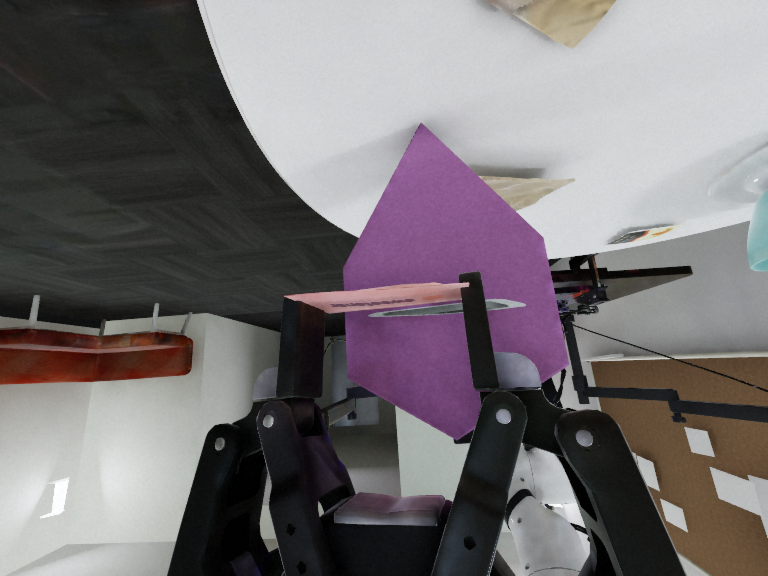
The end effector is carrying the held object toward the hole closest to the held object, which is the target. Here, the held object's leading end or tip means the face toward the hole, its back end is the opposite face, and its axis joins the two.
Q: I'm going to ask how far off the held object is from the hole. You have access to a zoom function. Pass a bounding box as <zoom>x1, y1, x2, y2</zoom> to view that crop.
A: <zoom>260, 170, 550, 460</zoom>
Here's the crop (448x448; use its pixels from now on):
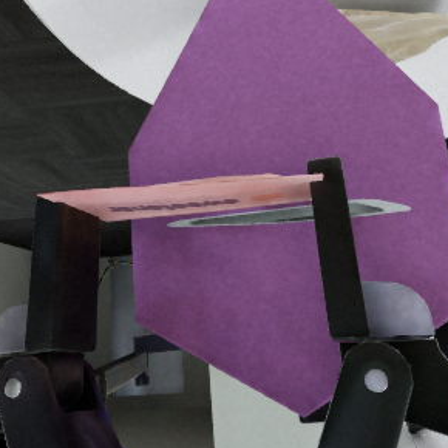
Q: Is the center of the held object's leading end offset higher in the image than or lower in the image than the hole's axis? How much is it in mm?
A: 2.7 mm lower
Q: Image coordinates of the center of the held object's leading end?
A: [206, 211]
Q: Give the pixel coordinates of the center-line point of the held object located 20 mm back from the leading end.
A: [187, 197]
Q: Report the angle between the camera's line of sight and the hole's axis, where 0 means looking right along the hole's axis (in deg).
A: 10
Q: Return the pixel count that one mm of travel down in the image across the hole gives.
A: 3.0
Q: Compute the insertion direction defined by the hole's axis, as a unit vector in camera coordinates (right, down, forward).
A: [0.26, 0.21, 0.94]
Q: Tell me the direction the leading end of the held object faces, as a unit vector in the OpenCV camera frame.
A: [0.27, 0.23, 0.94]
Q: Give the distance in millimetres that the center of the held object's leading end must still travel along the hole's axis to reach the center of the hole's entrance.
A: Can't tell exactly from nearly end-on: roughly 20 to 38 mm. A side view would help.
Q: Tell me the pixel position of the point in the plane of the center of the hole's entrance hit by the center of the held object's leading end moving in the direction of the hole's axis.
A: [228, 226]
